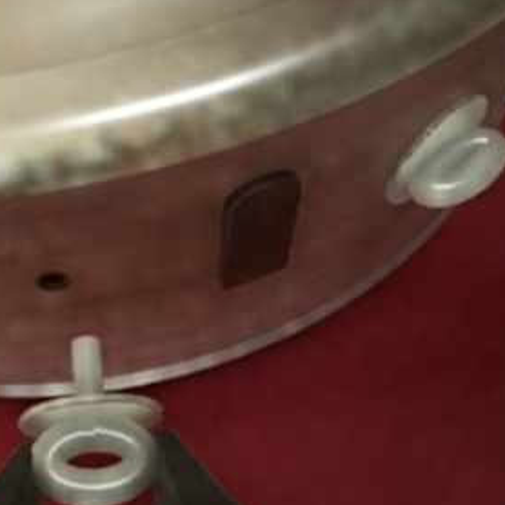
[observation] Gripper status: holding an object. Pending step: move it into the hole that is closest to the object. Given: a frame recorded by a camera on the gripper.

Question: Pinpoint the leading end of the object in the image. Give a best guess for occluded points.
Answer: (85,341)

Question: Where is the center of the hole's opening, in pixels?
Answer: (53,282)

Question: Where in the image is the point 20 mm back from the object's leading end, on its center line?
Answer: (93,441)

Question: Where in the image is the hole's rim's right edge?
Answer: (67,282)

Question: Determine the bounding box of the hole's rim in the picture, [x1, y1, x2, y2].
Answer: [38, 274, 67, 290]

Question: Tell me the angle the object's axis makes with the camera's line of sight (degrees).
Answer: 67.2

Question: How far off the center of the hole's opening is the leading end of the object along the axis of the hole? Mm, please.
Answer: 14.5 mm

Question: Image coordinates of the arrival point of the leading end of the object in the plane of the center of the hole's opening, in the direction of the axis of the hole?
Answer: (81,281)

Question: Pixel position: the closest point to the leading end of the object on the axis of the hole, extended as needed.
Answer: (55,343)

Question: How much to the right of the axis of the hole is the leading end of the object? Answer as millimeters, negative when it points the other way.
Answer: 6.0

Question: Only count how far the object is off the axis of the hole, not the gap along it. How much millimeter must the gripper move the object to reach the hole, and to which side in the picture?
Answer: 6.0 mm to the left

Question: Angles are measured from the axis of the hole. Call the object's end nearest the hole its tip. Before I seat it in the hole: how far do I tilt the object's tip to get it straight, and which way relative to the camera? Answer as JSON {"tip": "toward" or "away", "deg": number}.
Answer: {"tip": "away", "deg": 4.7}

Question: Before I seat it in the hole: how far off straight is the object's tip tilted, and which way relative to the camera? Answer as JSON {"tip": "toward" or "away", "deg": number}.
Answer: {"tip": "toward", "deg": 4.7}
